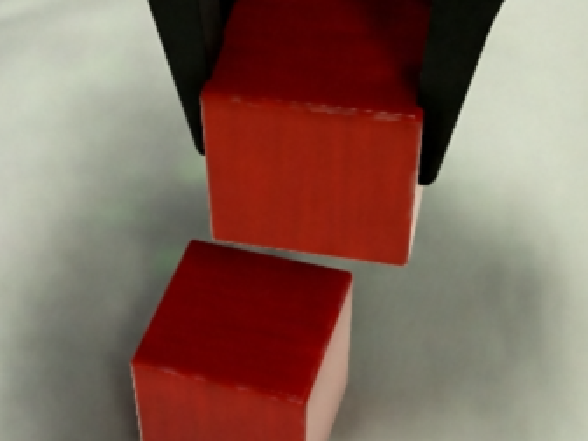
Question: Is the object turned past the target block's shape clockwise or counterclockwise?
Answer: counterclockwise

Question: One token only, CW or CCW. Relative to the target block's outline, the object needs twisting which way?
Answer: CW

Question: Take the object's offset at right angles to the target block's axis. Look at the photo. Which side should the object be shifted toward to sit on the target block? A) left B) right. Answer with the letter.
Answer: A

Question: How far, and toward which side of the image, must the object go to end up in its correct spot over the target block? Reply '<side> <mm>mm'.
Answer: left 13.7mm

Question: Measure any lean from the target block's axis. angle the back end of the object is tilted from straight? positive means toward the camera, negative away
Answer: +3°

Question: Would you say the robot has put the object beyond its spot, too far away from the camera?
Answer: Yes

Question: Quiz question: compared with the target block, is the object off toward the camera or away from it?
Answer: Away from it
